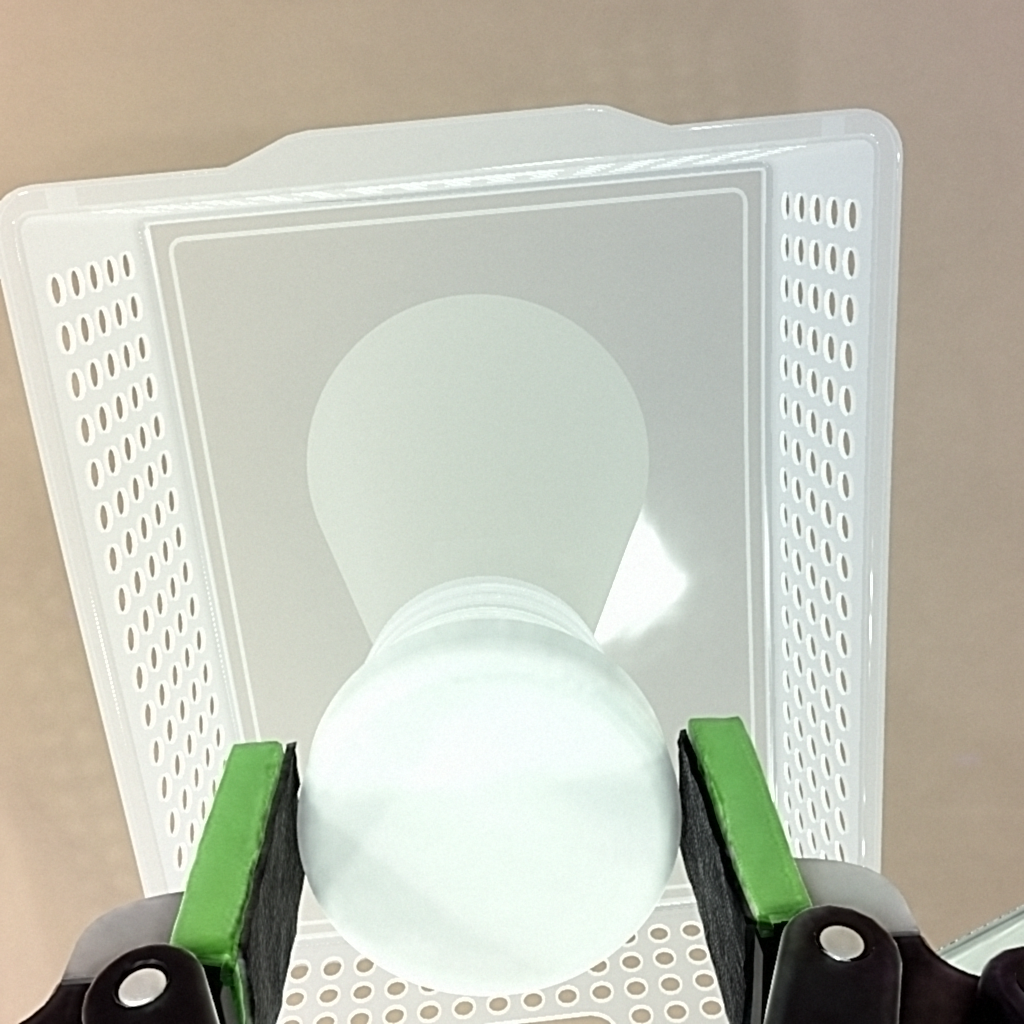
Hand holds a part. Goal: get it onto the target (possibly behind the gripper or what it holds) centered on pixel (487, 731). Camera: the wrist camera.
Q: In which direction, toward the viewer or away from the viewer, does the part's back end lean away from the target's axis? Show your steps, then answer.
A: Leading end at (489, 784)
10 mm back along its center line: (490, 821)
If it were straight, that would be at (490, 825)
The difference has a component of 4.2 px toward the viewer
At about 6.18 px/mm, that's 4.2 / 6.18 = 0.7 mm
Its back end leans asin(0.7 / 10) = 4° that way, so its leading end points away from the viewer
Answer: toward
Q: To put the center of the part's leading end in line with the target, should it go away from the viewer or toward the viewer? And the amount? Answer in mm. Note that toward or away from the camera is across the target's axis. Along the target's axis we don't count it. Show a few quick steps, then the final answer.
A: Leading end at (489, 784), target at (487, 731)
Gap along the axis ≈ 26.6 mm
Pushed straight on, it lands at (486, 696)
Its miss has a component of 34.9 px toward the viewer
Scale that way ≈ 5.19 px/mm
Offset = 34.9 / 5.19 = 6.7 mm
Answer: away, 6.7 mm
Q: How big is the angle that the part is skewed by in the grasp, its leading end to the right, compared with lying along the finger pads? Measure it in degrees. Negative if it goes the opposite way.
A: 0
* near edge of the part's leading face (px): (484, 615)
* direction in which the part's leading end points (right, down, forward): [-0.04, -0.26, 0.96]
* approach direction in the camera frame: [-0.04, -0.33, 0.94]
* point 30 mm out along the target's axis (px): (490, 837)
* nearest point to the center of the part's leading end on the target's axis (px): (489, 823)
